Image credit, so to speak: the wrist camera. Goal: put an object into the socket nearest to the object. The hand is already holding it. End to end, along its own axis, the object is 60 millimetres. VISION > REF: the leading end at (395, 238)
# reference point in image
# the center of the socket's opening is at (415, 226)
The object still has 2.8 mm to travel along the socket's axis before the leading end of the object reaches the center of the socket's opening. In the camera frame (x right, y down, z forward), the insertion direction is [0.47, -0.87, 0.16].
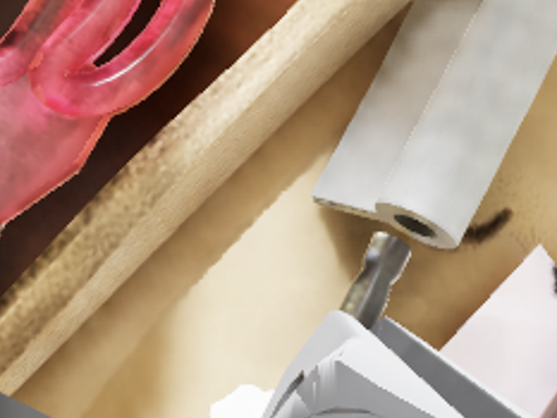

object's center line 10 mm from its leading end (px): (367, 293)
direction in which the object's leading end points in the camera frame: [0.46, -0.87, 0.18]
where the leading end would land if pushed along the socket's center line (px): (403, 223)
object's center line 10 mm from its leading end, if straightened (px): (366, 293)
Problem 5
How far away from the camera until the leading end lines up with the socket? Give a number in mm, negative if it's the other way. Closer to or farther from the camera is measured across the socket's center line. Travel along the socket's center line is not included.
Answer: -2
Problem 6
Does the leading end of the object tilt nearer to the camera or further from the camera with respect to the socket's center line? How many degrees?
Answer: further, 1 deg
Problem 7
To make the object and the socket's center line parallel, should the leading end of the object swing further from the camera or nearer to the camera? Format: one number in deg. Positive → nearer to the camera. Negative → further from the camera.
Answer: 1
